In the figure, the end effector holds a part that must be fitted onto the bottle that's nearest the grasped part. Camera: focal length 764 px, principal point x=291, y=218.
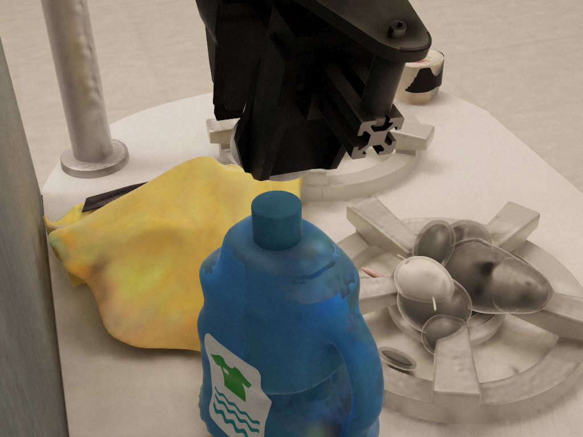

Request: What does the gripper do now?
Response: Swing the part's top 12° left and 11° away from the camera, pivoting on its lower end. Then push it straight on.
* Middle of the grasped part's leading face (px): x=272, y=152
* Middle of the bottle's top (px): x=276, y=203
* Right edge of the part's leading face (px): x=314, y=157
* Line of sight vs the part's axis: 49°

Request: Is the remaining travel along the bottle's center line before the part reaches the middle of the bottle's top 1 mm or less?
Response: No
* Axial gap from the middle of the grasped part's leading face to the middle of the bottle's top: 18.4 mm
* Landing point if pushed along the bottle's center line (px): x=274, y=204
